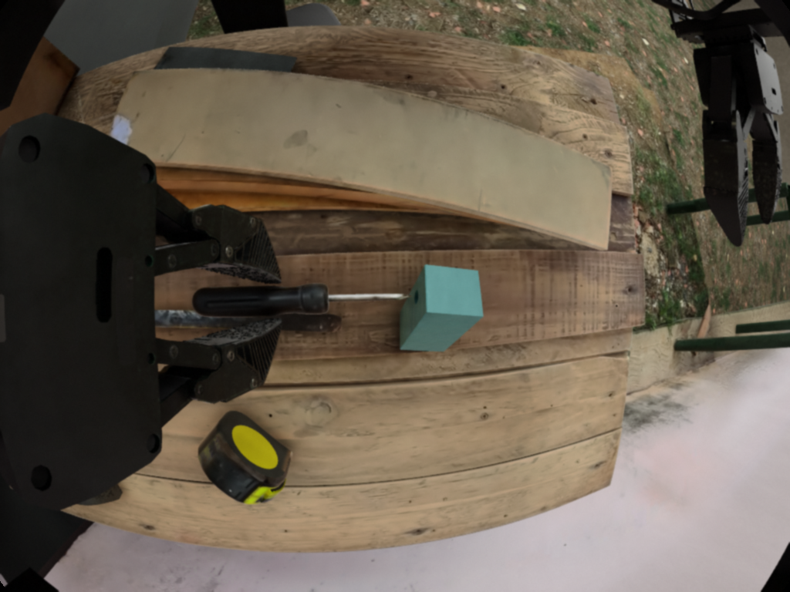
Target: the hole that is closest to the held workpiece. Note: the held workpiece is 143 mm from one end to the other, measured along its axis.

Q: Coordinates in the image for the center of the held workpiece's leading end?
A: [411, 296]
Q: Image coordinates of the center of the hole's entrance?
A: [416, 296]
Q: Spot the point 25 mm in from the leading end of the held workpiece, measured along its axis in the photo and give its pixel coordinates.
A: [372, 297]
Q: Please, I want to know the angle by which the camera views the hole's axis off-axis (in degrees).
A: 77
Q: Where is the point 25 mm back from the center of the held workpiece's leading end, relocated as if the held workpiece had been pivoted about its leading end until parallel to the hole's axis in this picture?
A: [372, 292]
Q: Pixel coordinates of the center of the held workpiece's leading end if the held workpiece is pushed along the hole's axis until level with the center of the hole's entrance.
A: [414, 296]
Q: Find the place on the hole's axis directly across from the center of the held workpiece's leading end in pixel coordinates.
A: [413, 296]
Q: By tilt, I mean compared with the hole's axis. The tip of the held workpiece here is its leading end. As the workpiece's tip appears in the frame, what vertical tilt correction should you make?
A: Tip tilted down
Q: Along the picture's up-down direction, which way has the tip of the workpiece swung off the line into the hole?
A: Upward
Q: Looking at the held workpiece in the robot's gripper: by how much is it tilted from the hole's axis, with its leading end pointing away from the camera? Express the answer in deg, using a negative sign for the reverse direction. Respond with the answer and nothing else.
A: 0
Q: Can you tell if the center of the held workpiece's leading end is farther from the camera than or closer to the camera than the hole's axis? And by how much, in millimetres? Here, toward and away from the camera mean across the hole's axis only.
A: Hard to tell from this view: probably between 3.0 mm closer and 9.0 mm farther. I'd look again from closer, or from another side.
